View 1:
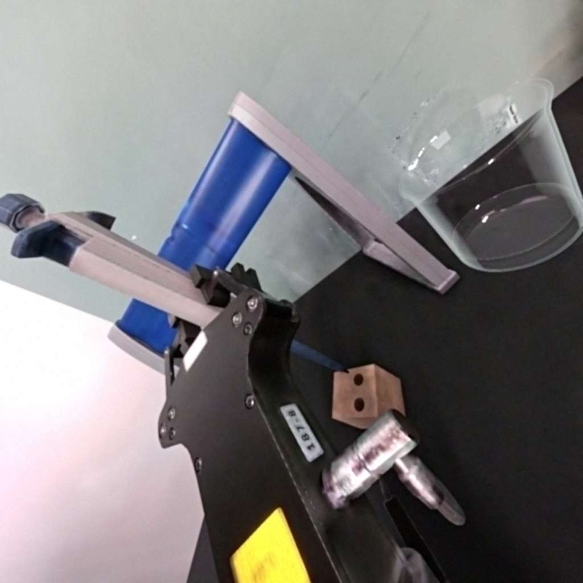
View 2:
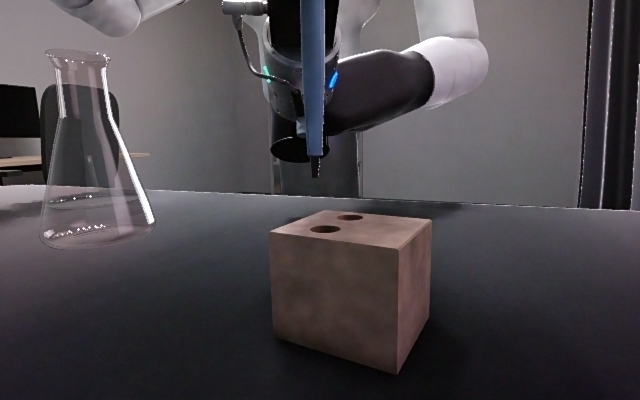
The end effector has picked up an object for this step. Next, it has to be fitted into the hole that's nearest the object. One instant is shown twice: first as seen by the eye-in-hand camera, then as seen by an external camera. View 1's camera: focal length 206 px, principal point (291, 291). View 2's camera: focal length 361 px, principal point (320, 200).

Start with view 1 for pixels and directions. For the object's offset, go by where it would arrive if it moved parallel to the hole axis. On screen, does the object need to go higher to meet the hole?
No
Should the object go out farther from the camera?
Yes
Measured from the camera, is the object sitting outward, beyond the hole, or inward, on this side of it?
Inward
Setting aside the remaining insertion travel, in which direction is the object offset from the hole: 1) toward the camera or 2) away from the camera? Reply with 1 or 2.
1
